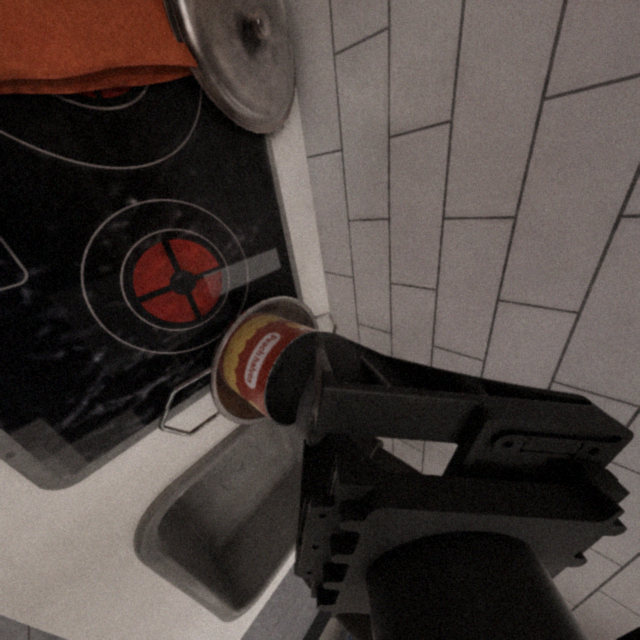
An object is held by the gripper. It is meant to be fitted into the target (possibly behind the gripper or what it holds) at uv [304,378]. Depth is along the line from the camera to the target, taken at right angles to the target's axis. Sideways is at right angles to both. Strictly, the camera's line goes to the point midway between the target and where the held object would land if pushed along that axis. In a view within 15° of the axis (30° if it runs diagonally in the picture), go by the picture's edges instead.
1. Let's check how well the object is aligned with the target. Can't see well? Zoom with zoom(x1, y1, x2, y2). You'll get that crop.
zoom(230, 330, 390, 490)
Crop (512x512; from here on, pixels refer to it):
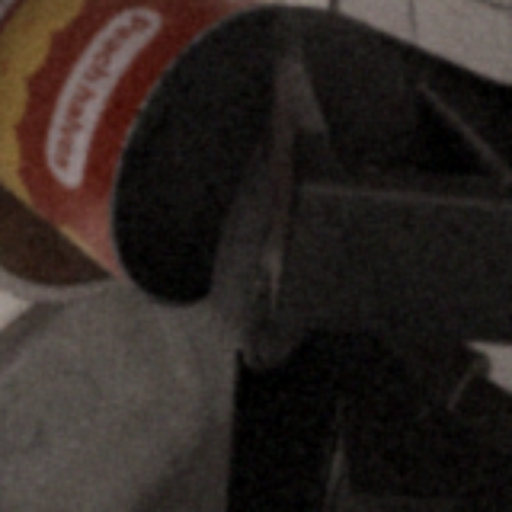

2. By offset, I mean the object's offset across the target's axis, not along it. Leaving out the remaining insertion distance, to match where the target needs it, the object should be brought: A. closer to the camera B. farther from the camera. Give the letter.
A

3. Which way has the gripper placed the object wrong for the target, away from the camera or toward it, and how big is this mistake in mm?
Away from the camera, 7 mm.

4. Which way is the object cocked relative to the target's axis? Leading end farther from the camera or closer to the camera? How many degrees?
16 deg closer
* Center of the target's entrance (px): (237, 153)
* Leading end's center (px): (290, 187)
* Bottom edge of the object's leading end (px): (225, 337)
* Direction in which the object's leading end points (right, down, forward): [-0.87, -0.30, 0.38]
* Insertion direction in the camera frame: [-0.74, -0.24, 0.63]
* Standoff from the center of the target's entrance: 11 mm
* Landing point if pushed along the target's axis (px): (253, 166)
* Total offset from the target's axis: 7 mm
